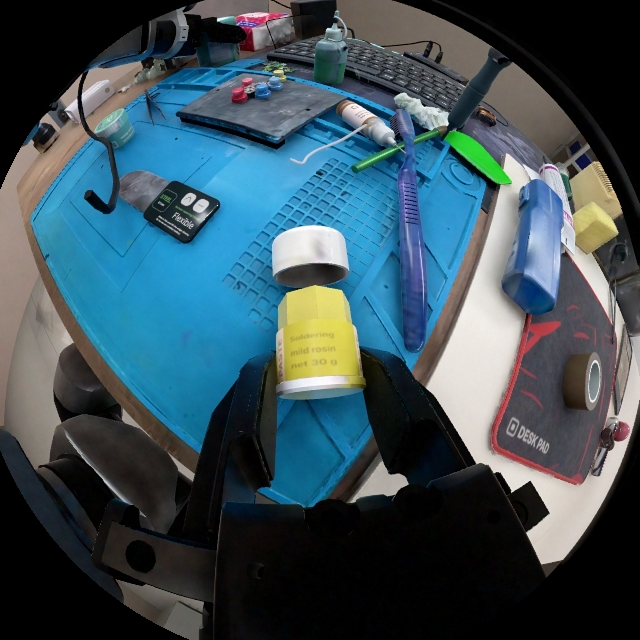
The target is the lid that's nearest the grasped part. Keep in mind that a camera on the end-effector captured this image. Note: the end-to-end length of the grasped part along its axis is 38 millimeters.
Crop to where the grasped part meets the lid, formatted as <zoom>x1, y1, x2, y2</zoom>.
<zoom>230, 180, 440, 390</zoom>
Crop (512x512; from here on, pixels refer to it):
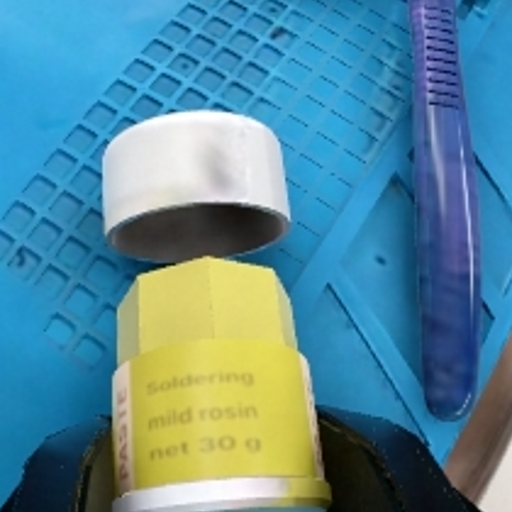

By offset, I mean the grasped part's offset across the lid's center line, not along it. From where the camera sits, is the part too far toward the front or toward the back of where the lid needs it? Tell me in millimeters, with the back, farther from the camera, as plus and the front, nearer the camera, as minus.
-2.3 mm

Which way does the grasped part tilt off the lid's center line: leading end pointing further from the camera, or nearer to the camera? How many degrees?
Further, 16°

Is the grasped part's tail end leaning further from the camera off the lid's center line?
No

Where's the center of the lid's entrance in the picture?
(198, 236)

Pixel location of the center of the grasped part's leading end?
(204, 303)

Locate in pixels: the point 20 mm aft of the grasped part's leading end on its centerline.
(213, 412)

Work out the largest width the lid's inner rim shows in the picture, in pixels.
172 px

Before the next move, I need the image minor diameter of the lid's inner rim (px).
55 px

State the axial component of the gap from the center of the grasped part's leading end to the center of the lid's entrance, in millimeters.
13.3 mm

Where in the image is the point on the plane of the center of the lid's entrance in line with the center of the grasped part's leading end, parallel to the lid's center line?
(198, 232)
